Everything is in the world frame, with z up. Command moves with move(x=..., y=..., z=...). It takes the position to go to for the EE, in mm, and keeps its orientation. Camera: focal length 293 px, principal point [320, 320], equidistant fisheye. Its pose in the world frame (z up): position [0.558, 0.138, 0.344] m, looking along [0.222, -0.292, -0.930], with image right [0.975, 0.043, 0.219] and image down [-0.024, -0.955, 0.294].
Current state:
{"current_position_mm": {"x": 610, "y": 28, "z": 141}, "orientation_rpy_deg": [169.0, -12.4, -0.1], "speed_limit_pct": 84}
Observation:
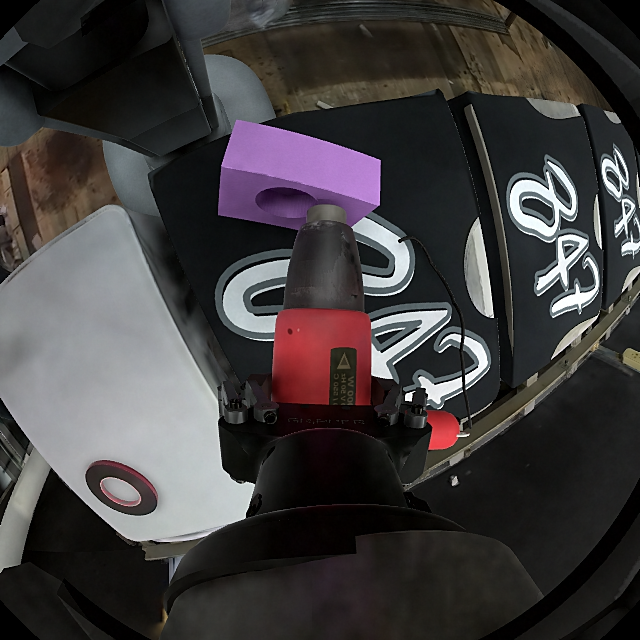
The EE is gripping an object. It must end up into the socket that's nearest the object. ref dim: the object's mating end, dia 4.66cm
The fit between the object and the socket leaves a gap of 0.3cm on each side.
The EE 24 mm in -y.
move(x=610, y=4, z=141)
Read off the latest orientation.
[169.0, -12.4, -0.1]
